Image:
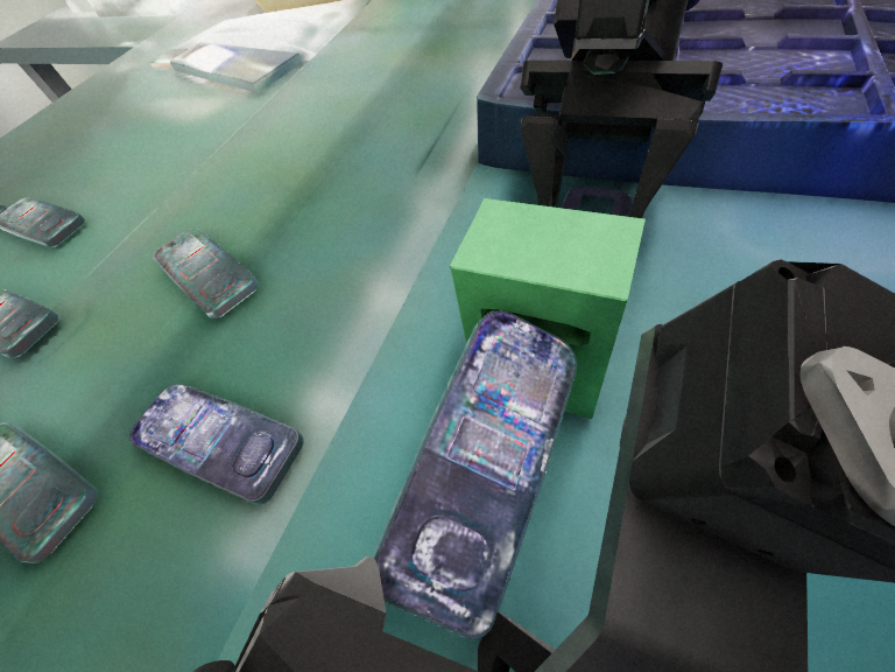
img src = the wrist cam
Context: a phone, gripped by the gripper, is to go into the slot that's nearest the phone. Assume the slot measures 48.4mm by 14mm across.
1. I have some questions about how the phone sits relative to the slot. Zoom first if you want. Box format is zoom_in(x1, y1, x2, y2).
zoom_in(200, 152, 720, 672)
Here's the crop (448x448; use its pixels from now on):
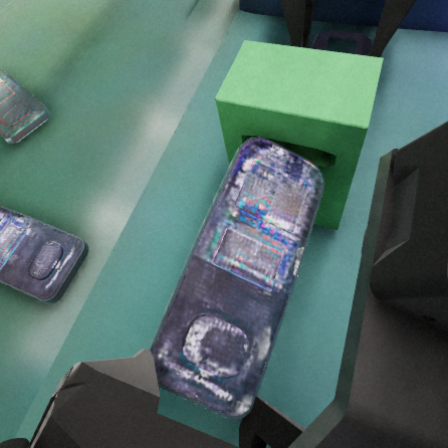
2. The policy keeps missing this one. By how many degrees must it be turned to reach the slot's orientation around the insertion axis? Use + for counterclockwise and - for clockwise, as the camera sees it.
26°
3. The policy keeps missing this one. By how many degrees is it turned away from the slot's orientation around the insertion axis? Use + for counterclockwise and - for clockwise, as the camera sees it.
-26°
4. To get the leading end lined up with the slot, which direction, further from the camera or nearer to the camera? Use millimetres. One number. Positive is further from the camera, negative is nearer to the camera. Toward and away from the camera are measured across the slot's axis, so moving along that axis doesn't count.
0.5
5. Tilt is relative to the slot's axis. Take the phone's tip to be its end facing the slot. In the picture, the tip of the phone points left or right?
right
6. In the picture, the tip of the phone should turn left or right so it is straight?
left
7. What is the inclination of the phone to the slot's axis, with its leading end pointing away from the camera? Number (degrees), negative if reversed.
-7
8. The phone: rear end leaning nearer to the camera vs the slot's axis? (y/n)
No
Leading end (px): [286, 152]
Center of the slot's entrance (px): [286, 150]
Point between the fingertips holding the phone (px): [195, 388]
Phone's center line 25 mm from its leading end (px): [269, 195]
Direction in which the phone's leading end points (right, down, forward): [0.39, -0.84, 0.37]
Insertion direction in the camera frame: [0.37, -0.79, 0.48]
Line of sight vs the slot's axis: 56 deg
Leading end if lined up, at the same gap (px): [285, 153]
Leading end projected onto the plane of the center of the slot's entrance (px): [287, 150]
